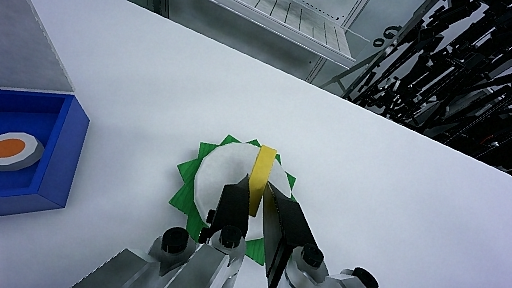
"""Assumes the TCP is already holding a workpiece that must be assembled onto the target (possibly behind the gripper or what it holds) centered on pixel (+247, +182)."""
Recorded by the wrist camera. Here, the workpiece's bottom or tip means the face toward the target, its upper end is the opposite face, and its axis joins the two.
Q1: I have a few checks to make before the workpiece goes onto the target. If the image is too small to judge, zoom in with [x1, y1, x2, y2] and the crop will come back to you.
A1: [160, 68, 380, 288]
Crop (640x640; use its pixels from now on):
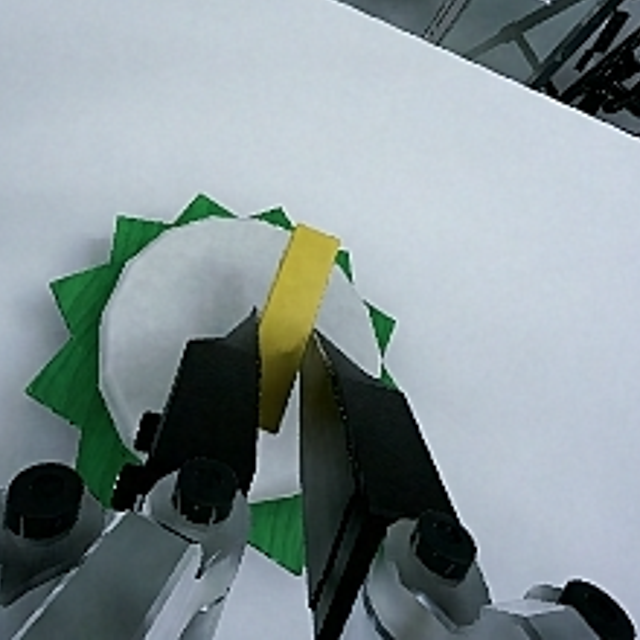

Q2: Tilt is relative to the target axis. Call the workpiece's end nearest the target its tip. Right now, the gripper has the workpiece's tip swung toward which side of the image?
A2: Right

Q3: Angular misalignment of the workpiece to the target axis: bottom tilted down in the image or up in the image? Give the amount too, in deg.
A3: 11° up

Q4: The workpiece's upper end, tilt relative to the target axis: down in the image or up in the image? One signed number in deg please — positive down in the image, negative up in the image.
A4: 11

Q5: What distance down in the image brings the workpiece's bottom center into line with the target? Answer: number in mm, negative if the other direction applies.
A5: -7

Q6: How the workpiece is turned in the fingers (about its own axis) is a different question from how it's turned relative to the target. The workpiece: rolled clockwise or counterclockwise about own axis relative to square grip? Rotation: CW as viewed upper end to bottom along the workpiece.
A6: clockwise
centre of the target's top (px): [255, 332]
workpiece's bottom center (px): [279, 328]
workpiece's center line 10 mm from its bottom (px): [288, 319]
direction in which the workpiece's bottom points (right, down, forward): [-0.18, 0.40, 0.90]
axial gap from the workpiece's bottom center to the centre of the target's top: 19 mm
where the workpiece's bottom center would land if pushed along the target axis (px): [255, 356]
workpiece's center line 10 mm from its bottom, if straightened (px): [295, 310]
